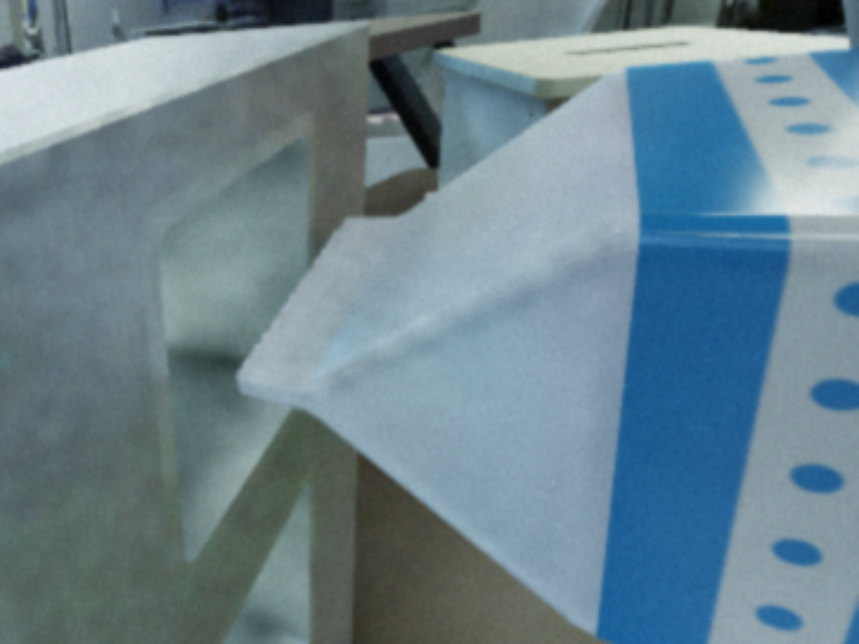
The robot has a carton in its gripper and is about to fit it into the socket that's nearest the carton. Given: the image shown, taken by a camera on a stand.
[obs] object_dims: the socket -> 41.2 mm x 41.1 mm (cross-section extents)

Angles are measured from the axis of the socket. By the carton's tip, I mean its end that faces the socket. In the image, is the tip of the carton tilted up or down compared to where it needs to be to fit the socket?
down
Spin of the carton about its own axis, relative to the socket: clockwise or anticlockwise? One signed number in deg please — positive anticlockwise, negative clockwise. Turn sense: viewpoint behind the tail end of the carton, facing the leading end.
+6
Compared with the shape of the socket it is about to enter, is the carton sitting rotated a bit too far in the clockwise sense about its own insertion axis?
No
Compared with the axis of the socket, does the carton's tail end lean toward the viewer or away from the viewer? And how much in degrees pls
3 deg toward
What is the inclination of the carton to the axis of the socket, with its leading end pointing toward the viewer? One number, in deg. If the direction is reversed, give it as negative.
-3
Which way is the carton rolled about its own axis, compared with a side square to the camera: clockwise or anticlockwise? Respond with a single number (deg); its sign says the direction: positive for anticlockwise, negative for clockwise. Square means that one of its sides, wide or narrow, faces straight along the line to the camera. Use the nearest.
+33
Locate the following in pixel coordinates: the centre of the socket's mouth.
(253, 329)
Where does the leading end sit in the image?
(297, 290)
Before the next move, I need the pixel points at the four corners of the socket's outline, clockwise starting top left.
(155, 235), (308, 131), (309, 382), (187, 572)
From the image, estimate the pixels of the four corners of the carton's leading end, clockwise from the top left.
(342, 215), (344, 234), (235, 395), (230, 371)
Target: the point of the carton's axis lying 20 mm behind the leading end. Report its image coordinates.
(486, 311)
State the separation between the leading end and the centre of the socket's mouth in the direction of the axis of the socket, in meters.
0.0043
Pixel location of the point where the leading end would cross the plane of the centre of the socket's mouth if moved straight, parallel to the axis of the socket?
(264, 285)
